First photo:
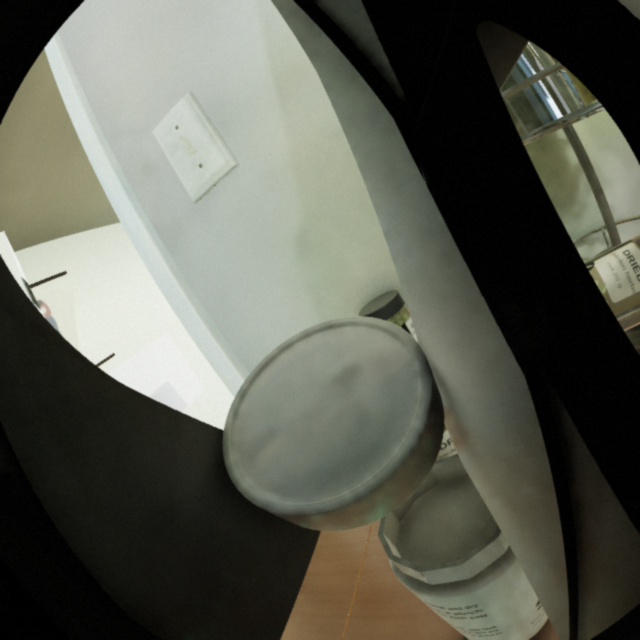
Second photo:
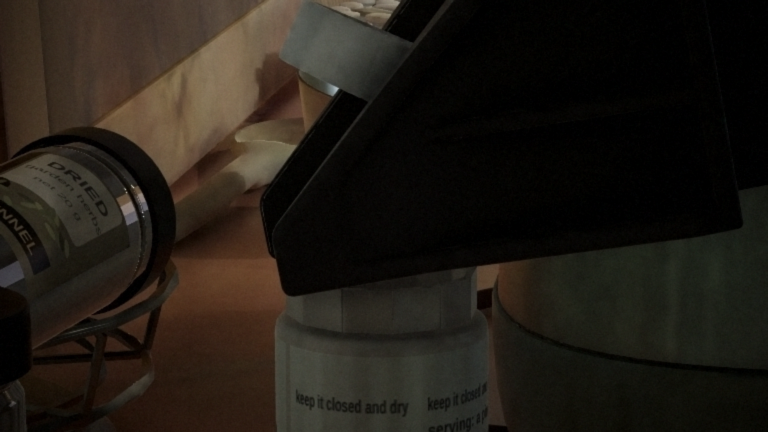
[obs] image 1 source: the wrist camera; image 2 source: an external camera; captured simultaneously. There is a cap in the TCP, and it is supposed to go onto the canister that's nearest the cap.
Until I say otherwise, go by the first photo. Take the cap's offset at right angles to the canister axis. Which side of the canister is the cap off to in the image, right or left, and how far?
Left, 9 mm
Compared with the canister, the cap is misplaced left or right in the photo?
Left
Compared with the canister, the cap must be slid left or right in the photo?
Right
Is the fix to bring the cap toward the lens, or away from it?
Toward the lens, 3 mm.
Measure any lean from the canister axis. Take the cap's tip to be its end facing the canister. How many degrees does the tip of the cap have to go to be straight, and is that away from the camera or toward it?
25°, toward the camera
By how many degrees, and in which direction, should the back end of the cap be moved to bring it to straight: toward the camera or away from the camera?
25°, away from the camera
